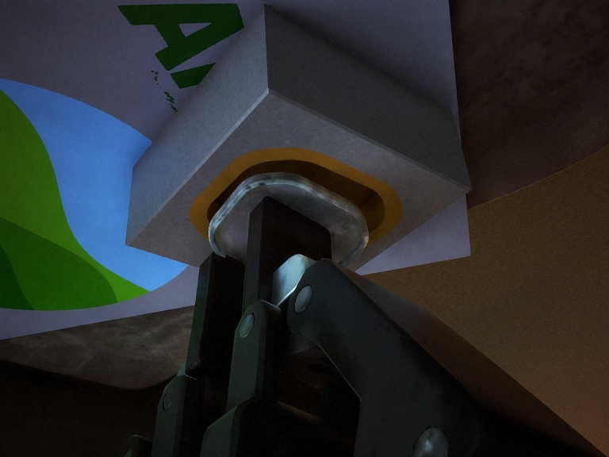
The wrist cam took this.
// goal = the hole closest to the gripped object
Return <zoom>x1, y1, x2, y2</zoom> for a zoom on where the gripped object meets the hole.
<zoom>70, 77, 450, 457</zoom>
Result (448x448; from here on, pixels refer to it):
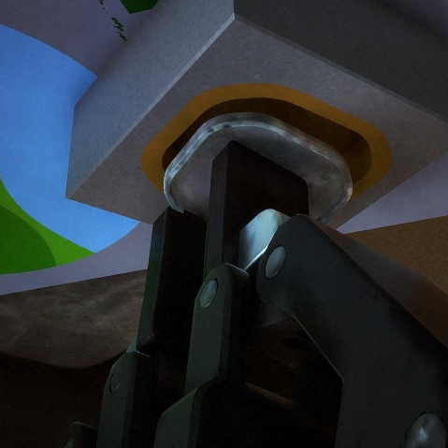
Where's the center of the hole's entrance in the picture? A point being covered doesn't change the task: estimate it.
[268, 163]
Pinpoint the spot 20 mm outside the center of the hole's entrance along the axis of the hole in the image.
[274, 238]
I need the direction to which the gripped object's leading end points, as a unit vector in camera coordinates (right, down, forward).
[-0.08, -0.68, 0.73]
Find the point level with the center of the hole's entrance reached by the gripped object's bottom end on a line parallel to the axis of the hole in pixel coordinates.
[257, 164]
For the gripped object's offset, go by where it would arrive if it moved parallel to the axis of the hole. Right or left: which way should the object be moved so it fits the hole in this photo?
right
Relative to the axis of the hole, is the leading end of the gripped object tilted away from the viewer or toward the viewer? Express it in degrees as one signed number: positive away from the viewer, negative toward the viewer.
11.8
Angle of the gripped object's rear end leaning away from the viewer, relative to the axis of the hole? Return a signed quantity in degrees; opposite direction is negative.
-11.8
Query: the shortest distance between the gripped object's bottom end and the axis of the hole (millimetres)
2.5
